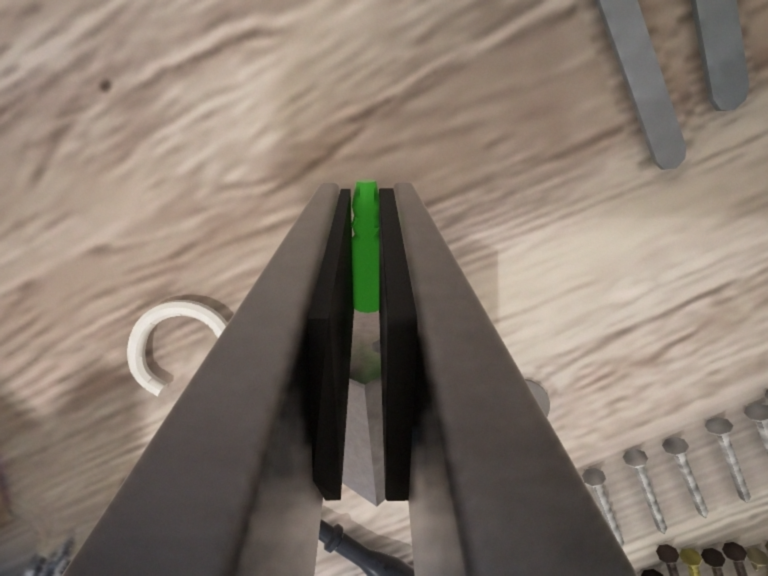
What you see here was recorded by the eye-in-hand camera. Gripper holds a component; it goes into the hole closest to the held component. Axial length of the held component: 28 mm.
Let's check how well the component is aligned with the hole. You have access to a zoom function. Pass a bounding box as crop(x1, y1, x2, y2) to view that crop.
crop(220, 120, 480, 380)
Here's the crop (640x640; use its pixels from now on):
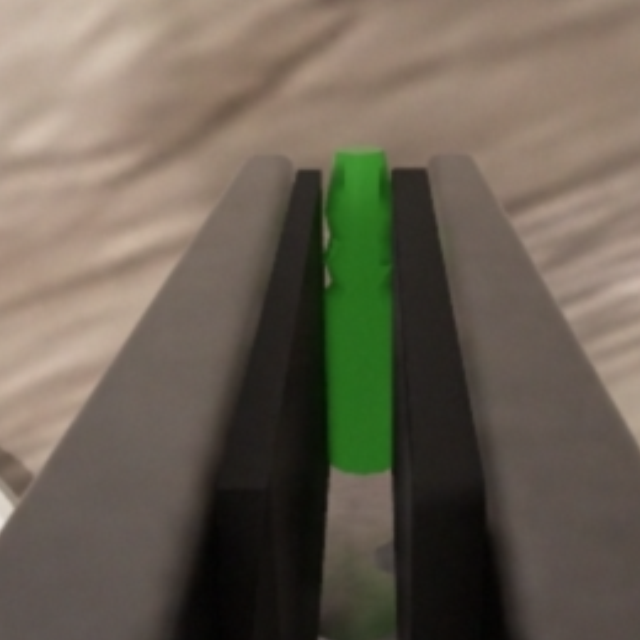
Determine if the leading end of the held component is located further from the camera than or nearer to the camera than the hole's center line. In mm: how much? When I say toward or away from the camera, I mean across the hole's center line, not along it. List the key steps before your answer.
Leading end at [364, 458], hole at [421, 554]
Gap along the axis ≈ 7.6 mm
Pushed straight in, it lands at [371, 535]
Its miss has a component of 23.3 px further from the camera
Scale that way ≈ 4.18 px/mm
Offset = 23.3 / 4.18 = 5.6 mm
Answer: Further, 5.6 mm
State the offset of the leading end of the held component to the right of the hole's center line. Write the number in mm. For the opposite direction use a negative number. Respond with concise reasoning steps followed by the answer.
Leading end at [364, 458], hole at [421, 554]
Gap along the axis ≈ 7.6 mm
Pushed straight in, it lands at [371, 535]
Its miss has a component of 47.9 px to the left
Scale that way ≈ 10.9 px/mm
Offset = 47.9 / 10.9 = 4.4 mm
Answer: -4.4
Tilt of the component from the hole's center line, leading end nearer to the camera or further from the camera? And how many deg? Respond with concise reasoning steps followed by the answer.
If it were straight, the component would be seen about 73° from end-on
It's seen about 63° from end-on
Its rear end leans 73 - 63 = 10° nearer to the camera, so its leading end points further from the camera
Answer: Further, 10°
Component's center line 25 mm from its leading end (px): [359, 186]
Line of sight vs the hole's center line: 67°
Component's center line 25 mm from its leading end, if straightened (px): [337, 182]
